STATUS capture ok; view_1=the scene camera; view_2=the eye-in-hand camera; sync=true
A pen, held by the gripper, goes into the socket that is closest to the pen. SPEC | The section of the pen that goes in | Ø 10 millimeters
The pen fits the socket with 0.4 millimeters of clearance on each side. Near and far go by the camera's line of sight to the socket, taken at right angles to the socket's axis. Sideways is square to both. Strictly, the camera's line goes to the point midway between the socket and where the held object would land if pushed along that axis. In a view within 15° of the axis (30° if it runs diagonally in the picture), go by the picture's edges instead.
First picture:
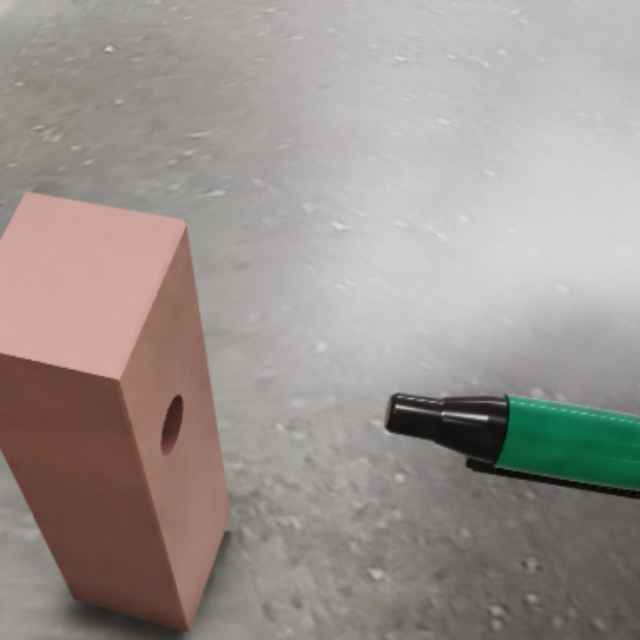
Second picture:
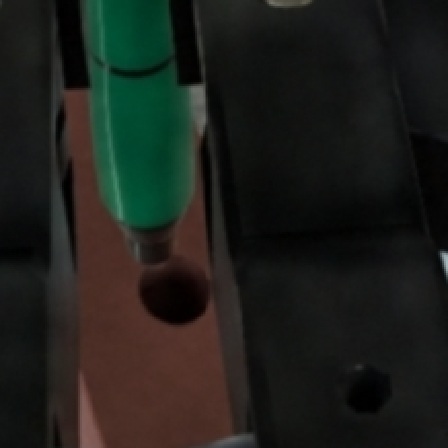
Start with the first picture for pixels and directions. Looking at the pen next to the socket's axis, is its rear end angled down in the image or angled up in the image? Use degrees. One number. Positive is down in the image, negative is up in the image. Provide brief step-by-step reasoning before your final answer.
Leading end at (387, 411)
30 mm back along its center line: (578, 443)
If it were straight, that would be at (583, 454)
The difference has a component of 11.0 px up in the image
At about 6.49 px/mm, that's 11.0 / 6.49 = 1.7 mm
Its rear end leans asin(1.7 / 30) = 3° that way, so its leading end points down in the image
So: -3

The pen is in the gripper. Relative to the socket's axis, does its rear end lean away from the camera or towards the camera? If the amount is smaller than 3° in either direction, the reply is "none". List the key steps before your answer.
If it were straight, the pen would be seen about 85° from end-on
It's seen about 97° from end-on
Its rear end leans 97 - 85 = 12° away from the camera, so its leading end points towards the camera
So: away

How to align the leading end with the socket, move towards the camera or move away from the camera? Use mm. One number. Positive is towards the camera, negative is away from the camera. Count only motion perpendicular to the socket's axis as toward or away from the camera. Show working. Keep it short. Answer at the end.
The first picture: leading end at (387, 411), socket at (172, 425)
The second picture: leading end at (151, 245), socket at (175, 289)
Let g be the gap along the axis, d the offset away from the first picture's camera, and s the offset downward in the first picture
s ≈ -10.0 mm
In the first picture it looks 32.9 mm out along the axis: 0.96 g + 0.27 d + 0.01 s = 32.9
In the second picture it looks -5.3 mm across the axis (right is positive): -0.97 d + 0.23 s = -5.3
Solving: g = 33.5 mm, d = 3.1 mm
So: 3.1

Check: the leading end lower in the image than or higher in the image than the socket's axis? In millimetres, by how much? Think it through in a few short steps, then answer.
Leading end at (387, 411), socket at (172, 425)
Gap along the axis ≈ 33.4 mm
Pushed straight in, it lands at (190, 368)
Its miss has a component of 59.8 px up in the image
Scale that way ≈ 5.97 px/mm
Offset = 59.8 / 5.97 = 10.0 mm
So: higher, 10.0 mm
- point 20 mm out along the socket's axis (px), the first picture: (288, 453)
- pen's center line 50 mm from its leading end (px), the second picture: (136, 50)
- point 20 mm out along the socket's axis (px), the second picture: (199, 243)
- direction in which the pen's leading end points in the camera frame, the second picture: [0.07, 0.55, 0.83]
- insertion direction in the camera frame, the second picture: [-0.12, 0.46, 0.88]
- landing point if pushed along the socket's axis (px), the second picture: (114, 323)

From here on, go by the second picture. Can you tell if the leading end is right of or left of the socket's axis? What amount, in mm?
left, 5.6 mm

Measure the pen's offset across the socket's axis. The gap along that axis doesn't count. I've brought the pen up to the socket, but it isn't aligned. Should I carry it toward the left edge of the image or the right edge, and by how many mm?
The right edge, 5.6 mm
